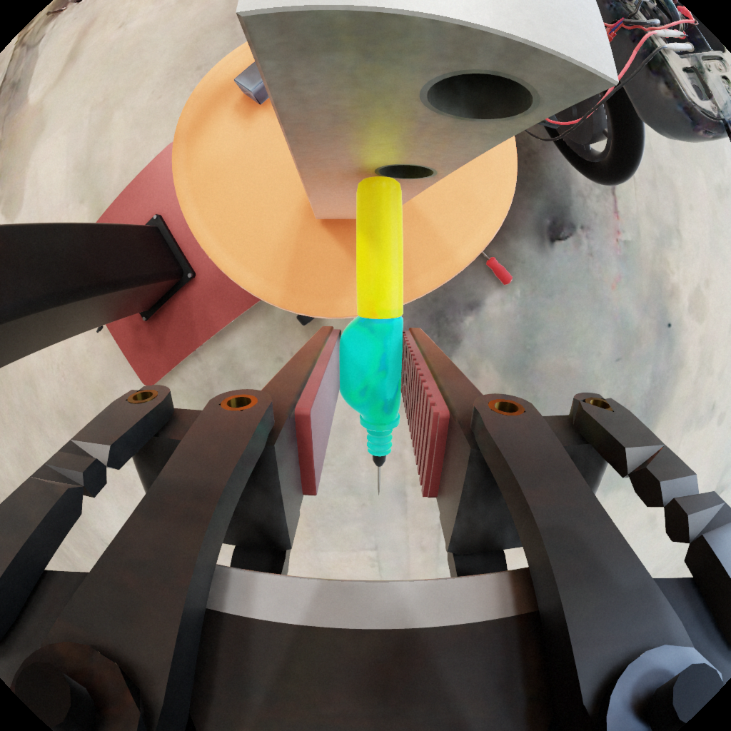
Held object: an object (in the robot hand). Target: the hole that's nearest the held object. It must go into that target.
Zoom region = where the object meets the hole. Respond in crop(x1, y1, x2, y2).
crop(270, 120, 480, 330)
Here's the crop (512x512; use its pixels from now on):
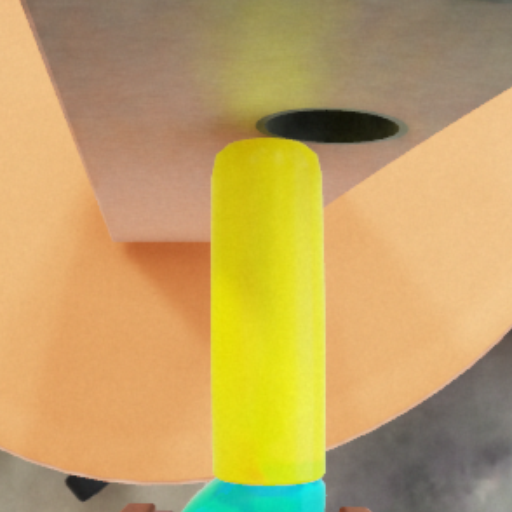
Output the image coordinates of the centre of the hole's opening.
(332,127)
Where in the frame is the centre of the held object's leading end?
(266,142)
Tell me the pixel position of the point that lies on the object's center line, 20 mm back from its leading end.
(267,276)
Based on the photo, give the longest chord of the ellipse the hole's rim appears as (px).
135
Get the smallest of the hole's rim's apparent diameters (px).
33
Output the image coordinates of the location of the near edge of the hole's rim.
(334,110)
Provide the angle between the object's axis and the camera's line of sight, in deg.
77
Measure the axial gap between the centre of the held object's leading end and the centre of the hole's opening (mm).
2
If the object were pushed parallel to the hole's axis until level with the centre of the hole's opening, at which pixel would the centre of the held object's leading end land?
(266,126)
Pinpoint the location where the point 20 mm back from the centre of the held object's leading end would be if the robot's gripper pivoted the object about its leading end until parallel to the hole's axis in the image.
(265,276)
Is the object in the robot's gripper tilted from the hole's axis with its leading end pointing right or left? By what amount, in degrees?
1 degree left
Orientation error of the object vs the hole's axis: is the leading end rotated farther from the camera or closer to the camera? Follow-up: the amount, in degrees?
1 degree closer
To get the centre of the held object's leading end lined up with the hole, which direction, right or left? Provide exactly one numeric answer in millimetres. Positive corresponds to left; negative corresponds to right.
-9
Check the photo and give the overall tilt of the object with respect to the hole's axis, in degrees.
1
